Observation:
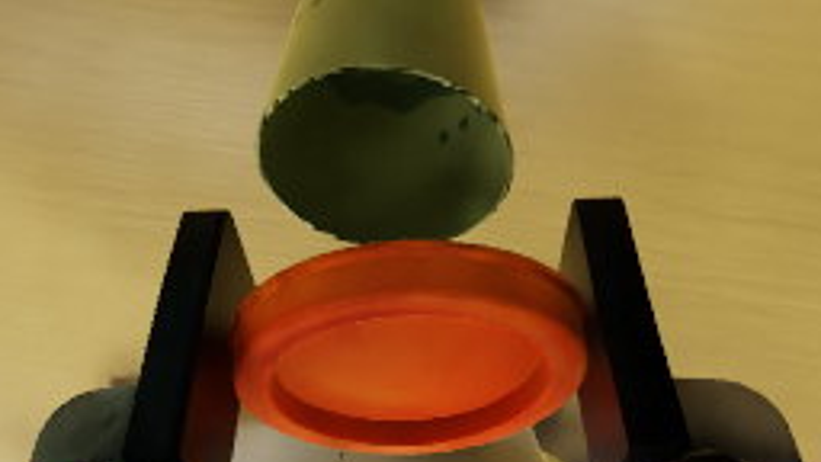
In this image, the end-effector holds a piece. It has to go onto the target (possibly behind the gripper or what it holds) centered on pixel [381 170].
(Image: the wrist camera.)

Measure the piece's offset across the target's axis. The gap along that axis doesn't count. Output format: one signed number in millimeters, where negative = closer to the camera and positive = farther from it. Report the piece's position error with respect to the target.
2

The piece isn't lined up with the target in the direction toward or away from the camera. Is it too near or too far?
Too far

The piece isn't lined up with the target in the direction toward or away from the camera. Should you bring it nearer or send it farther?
Nearer

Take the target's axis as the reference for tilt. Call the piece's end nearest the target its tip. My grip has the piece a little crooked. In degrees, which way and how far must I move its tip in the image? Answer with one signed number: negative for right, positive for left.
-7.9°

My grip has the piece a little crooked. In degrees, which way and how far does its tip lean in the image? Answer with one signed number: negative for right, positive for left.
7.9°

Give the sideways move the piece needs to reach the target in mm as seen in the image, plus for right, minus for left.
-8 mm
